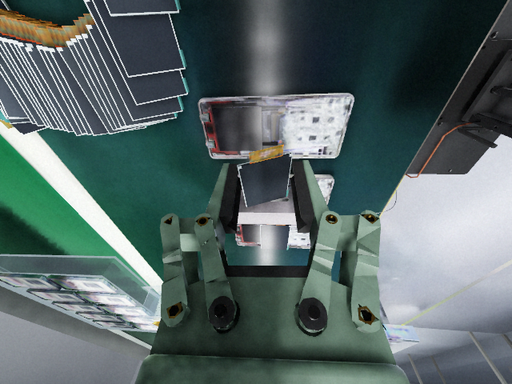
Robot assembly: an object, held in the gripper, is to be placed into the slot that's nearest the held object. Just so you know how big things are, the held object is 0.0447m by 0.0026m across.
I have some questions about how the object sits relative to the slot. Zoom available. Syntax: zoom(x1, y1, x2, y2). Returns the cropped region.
zoom(210, 110, 310, 210)
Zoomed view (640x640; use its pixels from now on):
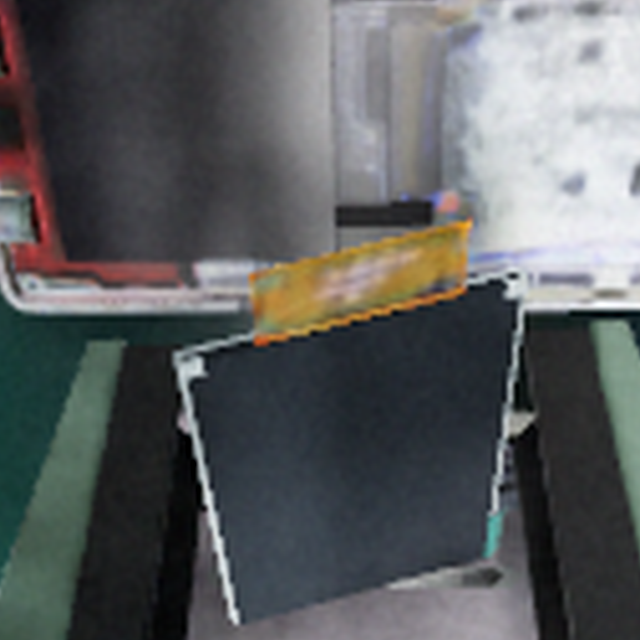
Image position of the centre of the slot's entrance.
(363,576)
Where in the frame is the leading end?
(367,586)
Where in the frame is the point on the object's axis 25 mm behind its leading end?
(363,496)
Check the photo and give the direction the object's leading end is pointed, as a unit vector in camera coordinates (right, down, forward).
[0.08, 0.55, 0.83]
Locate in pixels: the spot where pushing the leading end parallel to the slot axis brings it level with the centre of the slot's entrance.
(367,591)
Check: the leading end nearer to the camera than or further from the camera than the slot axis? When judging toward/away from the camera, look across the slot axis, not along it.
nearer
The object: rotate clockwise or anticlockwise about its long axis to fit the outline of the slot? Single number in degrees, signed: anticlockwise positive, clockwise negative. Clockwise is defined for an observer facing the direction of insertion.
-18
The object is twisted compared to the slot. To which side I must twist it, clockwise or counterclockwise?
Clockwise
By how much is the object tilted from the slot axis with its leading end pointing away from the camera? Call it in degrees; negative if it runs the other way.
-9
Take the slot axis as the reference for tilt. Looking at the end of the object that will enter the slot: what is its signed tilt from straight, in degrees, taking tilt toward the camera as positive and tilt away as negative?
9°
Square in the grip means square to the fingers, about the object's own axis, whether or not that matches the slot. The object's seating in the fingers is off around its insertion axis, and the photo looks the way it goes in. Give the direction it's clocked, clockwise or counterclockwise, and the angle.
counterclockwise, 16°
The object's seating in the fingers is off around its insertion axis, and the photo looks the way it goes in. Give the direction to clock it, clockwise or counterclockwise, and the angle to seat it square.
clockwise, 16°
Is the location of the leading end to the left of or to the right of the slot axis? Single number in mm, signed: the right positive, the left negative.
0.6
